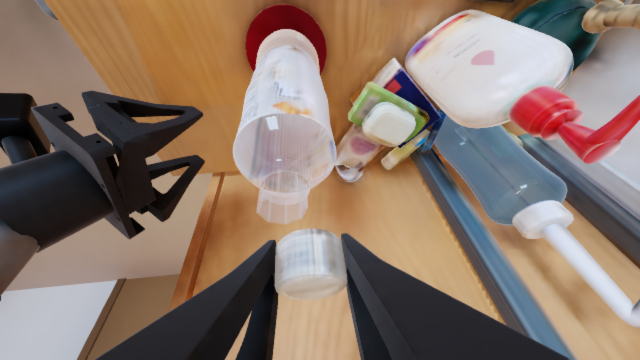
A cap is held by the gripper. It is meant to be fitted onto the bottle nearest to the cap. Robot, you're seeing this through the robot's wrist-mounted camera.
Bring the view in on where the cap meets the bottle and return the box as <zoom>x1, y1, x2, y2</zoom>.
<zoom>240, 180, 400, 340</zoom>
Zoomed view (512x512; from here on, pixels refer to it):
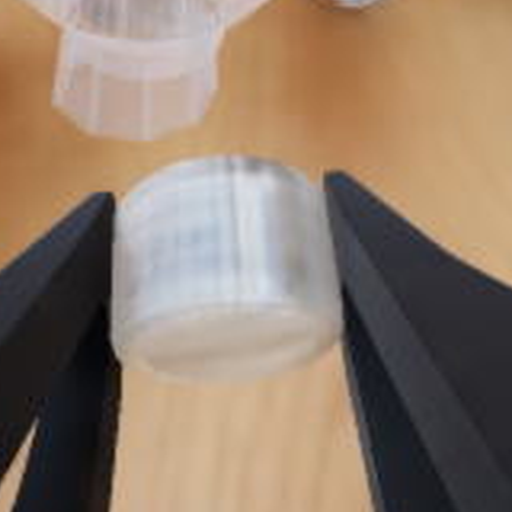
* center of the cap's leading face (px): (221, 206)
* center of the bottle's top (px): (135, 96)
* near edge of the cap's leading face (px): (225, 151)
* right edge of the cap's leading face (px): (316, 201)
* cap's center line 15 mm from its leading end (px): (227, 313)
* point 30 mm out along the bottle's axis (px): (128, 299)
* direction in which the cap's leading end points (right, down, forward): [-0.09, -0.71, 0.70]
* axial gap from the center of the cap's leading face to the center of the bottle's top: 15.0 mm
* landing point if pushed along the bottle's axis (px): (216, 118)
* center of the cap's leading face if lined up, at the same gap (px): (132, 187)
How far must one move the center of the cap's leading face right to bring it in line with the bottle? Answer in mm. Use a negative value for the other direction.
-12.1
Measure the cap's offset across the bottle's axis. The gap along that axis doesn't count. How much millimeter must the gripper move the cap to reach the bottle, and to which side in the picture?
12.1 mm to the left
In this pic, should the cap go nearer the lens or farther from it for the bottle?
Nearer
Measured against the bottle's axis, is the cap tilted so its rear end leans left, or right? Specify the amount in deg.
0°
